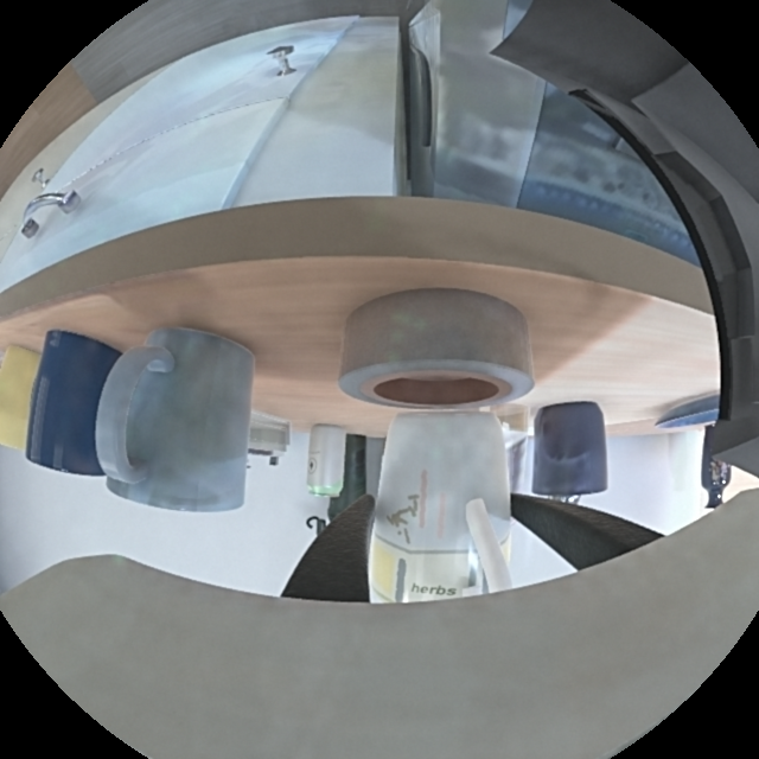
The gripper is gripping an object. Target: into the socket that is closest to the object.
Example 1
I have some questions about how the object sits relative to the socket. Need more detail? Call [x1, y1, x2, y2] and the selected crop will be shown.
[280, 230, 660, 610]
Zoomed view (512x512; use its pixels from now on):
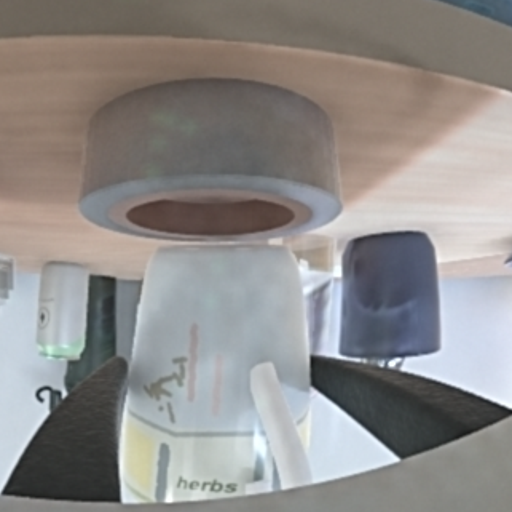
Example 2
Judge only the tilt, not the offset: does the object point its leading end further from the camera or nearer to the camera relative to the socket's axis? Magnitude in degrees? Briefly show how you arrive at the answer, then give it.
If it were straight, the object would be seen about 81° from end-on
It's seen about 92° from end-on
Its back end leans 92 - 81 = 11° further from the camera, so its leading end points nearer to the camera
Final answer: 11 degrees nearer
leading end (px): (223, 246)
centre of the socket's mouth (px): (210, 219)
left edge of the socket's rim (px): (127, 219)
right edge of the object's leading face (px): (289, 245)
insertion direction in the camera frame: [0.05, -0.96, 0.27]
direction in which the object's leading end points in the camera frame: [0.00, -1.00, 0.07]
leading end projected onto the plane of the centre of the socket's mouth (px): (223, 224)
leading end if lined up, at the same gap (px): (210, 242)
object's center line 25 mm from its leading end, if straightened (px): (221, 318)
